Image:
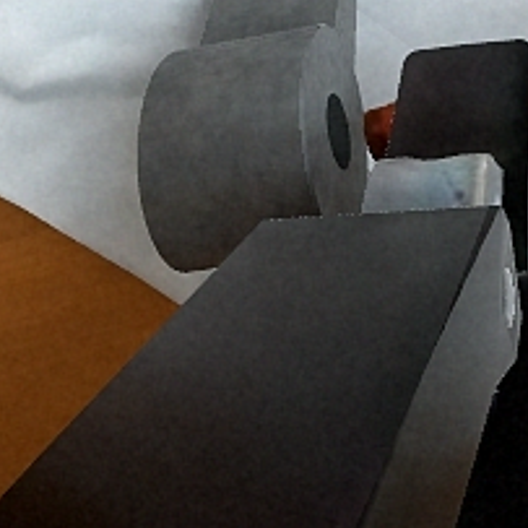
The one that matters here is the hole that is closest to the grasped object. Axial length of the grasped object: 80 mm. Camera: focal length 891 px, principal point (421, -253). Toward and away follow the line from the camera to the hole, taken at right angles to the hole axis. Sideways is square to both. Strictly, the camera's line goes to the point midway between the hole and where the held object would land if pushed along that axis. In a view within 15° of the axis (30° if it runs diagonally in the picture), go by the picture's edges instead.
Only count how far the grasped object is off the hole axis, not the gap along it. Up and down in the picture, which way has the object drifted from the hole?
Down
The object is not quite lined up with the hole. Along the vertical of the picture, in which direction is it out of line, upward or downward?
Downward
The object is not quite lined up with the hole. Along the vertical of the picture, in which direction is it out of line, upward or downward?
Downward
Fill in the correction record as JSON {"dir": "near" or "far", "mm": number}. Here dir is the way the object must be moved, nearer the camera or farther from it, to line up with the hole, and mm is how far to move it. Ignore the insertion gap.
{"dir": "near", "mm": 4}
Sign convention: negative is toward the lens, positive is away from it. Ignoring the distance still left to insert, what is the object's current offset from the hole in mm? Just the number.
4
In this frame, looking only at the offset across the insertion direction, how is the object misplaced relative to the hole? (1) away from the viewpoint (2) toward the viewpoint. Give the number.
1
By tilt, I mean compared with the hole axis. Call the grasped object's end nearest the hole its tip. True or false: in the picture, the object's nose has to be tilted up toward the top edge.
True
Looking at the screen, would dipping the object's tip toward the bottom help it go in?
No
